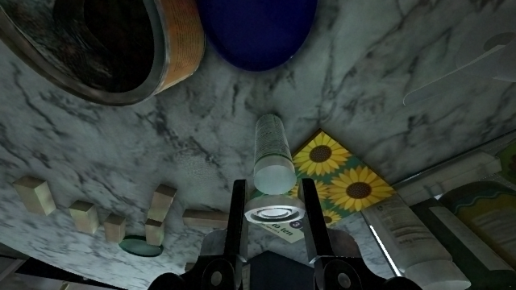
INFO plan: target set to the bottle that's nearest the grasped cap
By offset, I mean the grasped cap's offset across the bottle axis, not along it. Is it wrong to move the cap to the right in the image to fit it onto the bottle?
No
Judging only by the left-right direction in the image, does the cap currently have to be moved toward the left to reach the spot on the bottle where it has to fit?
No
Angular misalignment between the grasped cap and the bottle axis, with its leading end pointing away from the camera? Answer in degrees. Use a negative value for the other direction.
-16.5
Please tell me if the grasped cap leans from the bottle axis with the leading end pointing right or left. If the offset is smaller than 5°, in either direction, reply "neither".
neither
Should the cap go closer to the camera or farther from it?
Farther
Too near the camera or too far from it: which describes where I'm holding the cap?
Too near the camera.
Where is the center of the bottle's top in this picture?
[274, 181]
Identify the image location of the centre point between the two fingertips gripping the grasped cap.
[272, 184]
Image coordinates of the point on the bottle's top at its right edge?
[297, 179]
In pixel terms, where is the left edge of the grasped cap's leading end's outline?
[246, 206]
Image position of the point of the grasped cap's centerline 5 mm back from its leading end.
[274, 214]
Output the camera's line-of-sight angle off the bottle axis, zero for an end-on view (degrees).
47.2°
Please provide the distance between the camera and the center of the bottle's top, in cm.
10.9 cm
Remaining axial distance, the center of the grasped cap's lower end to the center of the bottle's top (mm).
19.8 mm
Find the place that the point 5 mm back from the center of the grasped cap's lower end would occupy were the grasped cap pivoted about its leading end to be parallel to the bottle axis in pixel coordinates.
[274, 213]
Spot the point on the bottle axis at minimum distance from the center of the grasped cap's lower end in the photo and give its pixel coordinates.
[277, 207]
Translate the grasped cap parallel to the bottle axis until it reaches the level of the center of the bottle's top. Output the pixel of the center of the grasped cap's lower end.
[271, 179]
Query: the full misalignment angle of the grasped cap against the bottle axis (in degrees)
16.5°
